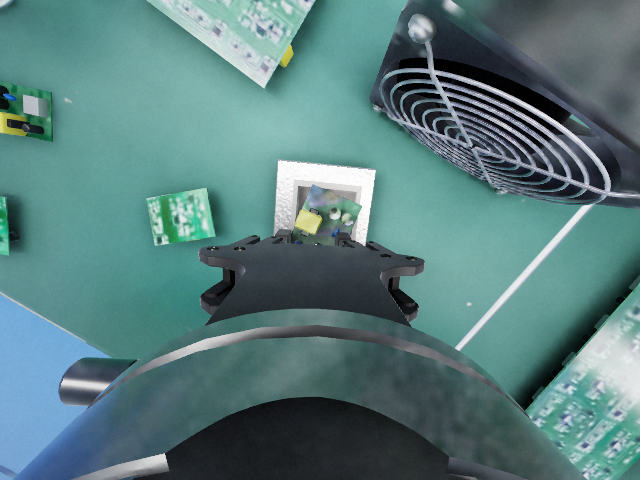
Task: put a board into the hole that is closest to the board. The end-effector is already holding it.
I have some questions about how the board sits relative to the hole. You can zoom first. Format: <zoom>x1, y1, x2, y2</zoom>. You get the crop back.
<zoom>260, 150, 420, 310</zoom>
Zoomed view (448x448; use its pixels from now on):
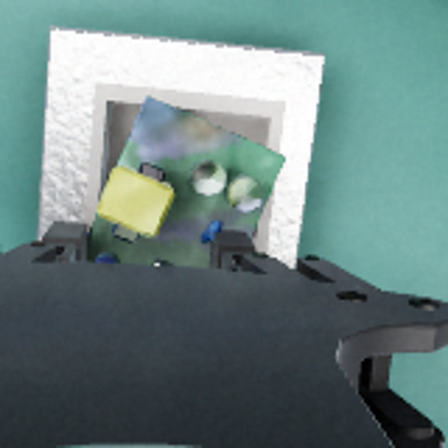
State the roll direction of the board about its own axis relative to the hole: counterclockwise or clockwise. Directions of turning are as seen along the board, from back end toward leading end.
clockwise
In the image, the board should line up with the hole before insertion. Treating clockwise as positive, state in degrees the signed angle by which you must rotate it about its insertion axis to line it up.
-18°
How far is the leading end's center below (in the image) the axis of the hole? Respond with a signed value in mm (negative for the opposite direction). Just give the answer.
0.0
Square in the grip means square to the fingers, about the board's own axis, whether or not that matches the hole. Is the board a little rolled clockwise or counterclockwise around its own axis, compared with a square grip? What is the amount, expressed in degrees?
clockwise, 20°
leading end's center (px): [176, 219]
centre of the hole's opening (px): [177, 214]
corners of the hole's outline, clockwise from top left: [106, 100], [271, 117], [245, 322], [90, 304]
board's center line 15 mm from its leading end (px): [179, 225]
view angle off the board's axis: 5°
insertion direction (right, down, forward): [0.07, -0.23, 0.97]
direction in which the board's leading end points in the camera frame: [-0.02, -0.12, 0.99]
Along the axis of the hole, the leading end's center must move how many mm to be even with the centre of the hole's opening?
Hard to tell when looking along the axis: about 0 to 18 mm. A side view would settle it.
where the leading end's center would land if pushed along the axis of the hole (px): [178, 214]
